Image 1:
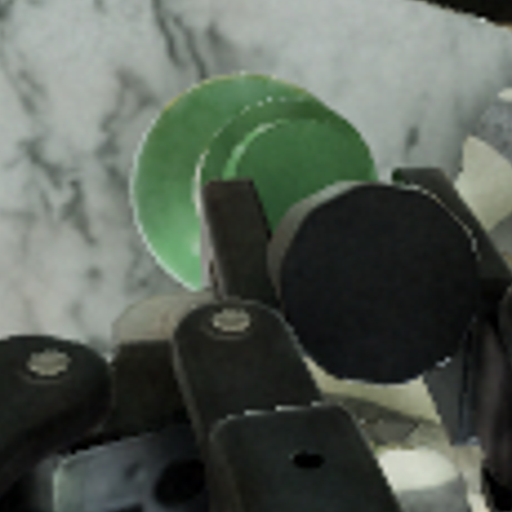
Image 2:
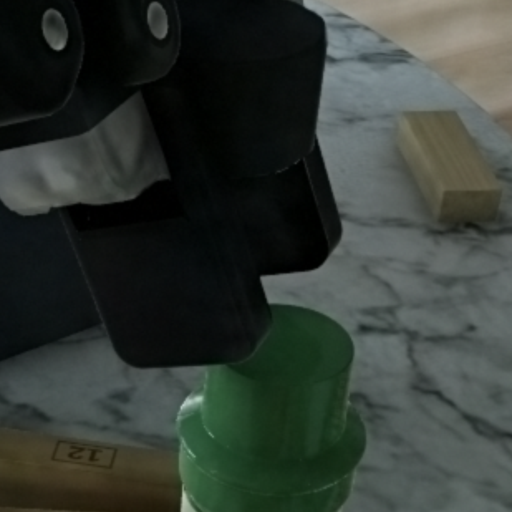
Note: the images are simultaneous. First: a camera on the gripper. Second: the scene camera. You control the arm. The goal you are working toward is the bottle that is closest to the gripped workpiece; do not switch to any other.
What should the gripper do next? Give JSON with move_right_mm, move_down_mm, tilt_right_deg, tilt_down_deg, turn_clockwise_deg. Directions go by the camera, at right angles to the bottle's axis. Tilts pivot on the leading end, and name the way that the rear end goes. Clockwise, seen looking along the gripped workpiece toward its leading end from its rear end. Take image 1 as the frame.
{"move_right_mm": -2.4, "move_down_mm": -10.4, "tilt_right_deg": 0, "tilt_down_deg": -1, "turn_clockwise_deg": 0}
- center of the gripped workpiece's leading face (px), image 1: (356, 276)
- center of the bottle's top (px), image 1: (303, 188)
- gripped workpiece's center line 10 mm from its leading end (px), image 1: (372, 283)
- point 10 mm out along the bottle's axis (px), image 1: (313, 189)
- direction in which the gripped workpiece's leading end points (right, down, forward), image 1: [0.00, 0.02, 1.00]
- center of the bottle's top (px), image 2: (282, 342)
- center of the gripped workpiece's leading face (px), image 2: (225, 138)
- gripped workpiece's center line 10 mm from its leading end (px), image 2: (231, 62)
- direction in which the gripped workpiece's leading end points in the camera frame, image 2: [0.02, 0.74, 0.67]
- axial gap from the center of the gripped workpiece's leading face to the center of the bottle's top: 29.1 mm
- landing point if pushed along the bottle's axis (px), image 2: (209, 327)
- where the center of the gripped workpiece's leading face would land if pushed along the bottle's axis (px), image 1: (319, 261)

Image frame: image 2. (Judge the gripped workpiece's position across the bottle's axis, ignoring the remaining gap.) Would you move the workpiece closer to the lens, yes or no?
Yes

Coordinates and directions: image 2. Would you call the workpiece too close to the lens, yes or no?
No
